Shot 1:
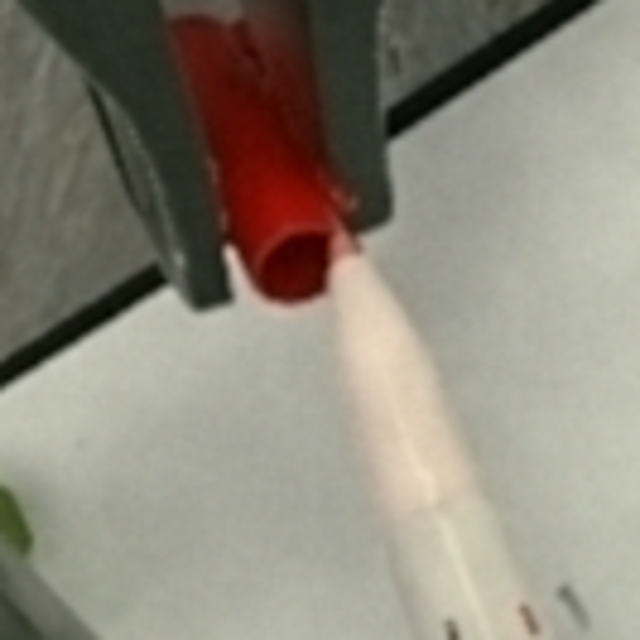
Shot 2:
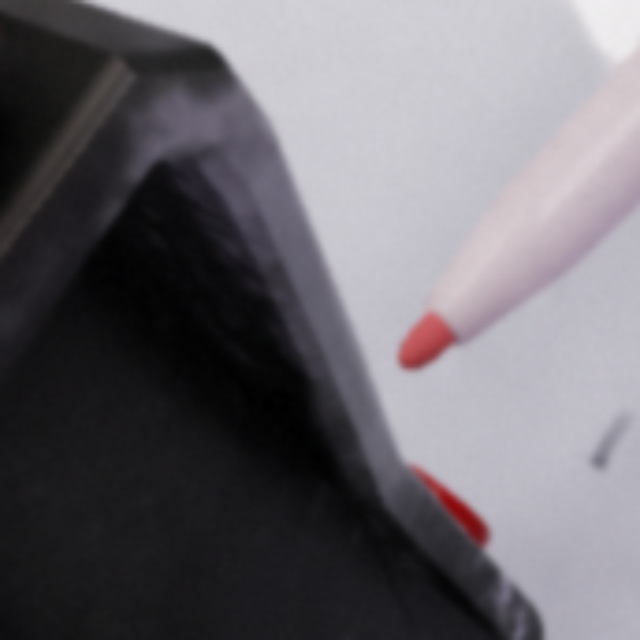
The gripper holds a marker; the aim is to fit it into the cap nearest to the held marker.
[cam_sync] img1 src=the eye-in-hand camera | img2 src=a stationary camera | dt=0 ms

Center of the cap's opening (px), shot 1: (301, 266)
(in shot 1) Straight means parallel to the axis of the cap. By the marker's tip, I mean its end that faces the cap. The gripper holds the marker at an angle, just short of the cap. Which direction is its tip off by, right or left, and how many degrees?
Right, 8 degrees
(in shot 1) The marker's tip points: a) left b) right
b
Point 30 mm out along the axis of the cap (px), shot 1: (418, 486)
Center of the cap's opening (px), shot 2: (432, 492)
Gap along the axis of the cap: 5.3 mm
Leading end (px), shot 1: (340, 236)
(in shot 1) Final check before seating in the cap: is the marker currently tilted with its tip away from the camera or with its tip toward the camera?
It is tilted with its tip 6° toward the camera.
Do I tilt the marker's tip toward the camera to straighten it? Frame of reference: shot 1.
No.
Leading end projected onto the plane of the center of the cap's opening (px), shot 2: (359, 426)
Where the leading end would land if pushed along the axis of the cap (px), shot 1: (321, 201)
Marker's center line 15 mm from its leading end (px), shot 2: (537, 228)
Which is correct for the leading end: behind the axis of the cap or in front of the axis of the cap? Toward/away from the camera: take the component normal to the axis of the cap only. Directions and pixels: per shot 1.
In front
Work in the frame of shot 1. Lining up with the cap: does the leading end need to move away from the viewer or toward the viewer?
Away
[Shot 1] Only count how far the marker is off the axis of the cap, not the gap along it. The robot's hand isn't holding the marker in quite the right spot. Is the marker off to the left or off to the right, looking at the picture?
It's off to the right.
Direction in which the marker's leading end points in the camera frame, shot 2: [-0.71, 0.61, -0.35]
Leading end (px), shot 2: (401, 366)
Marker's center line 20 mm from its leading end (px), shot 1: (399, 407)
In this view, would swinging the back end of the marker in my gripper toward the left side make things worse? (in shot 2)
No
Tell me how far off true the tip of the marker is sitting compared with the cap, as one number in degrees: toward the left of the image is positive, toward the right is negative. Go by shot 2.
10°
